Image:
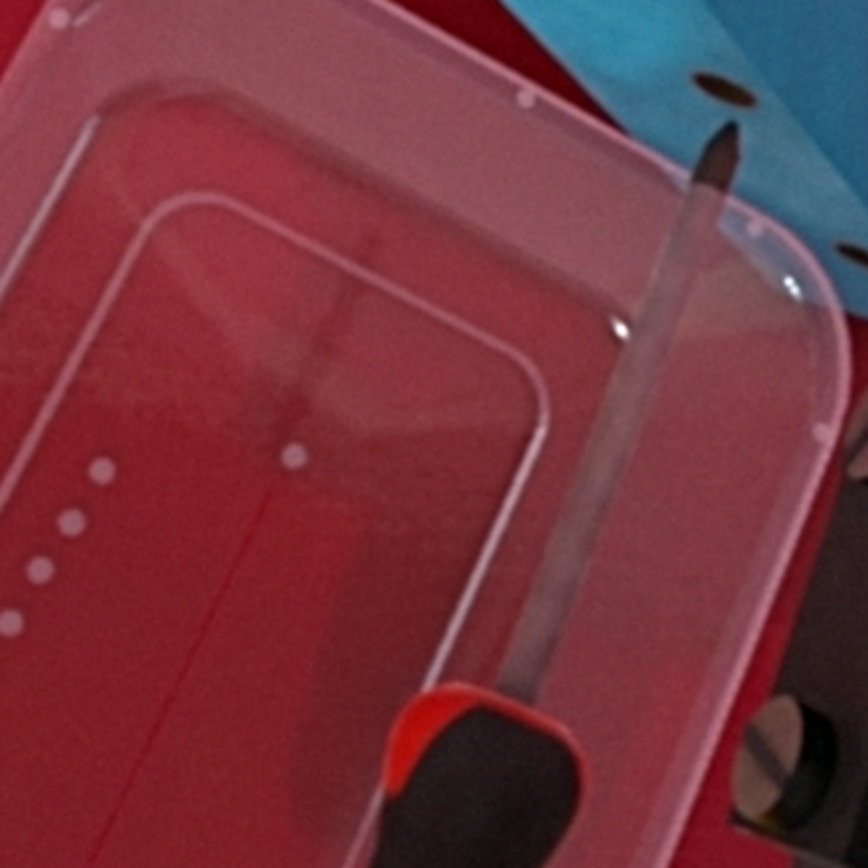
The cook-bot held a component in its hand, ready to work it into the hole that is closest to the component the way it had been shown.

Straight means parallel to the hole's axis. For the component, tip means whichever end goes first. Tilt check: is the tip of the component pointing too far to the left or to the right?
left
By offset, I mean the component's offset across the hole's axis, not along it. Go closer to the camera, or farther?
Farther.
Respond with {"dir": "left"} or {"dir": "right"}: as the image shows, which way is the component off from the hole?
{"dir": "right"}
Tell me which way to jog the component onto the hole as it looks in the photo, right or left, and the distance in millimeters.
Left, 3 millimeters
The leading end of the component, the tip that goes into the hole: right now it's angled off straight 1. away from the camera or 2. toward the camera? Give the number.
1
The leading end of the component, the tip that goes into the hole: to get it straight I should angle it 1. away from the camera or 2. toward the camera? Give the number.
2
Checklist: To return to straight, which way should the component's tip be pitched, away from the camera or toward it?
The tip should be pitched 3° toward the camera.
